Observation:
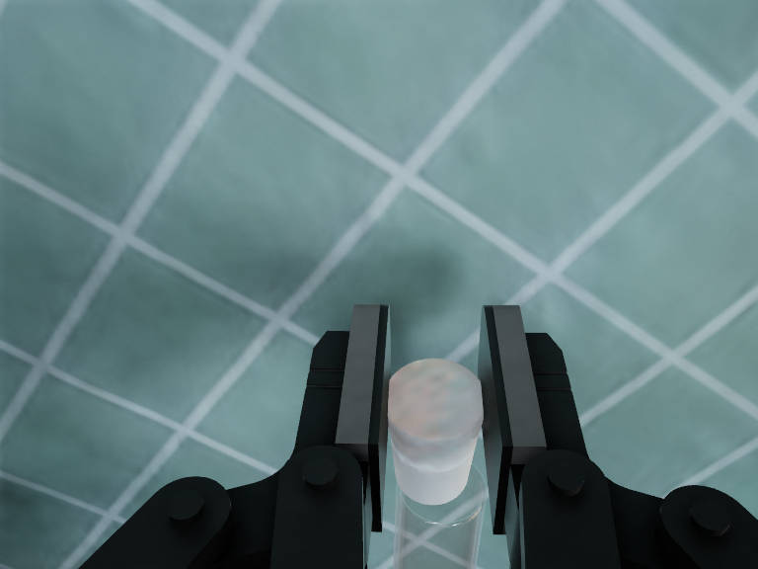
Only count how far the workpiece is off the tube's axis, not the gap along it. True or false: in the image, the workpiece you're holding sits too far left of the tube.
True

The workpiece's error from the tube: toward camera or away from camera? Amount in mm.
Away from camera, 2 mm.

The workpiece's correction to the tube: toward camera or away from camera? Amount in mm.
Toward camera, 2 mm.

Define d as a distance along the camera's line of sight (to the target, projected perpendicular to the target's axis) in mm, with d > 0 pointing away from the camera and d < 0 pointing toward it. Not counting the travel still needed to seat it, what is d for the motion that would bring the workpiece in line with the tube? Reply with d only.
-2

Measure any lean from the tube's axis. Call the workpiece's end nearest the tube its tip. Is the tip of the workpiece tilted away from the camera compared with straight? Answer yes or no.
yes

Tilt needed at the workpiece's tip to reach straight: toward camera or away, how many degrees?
Toward, 8°

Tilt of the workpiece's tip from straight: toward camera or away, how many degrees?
Away, 8°
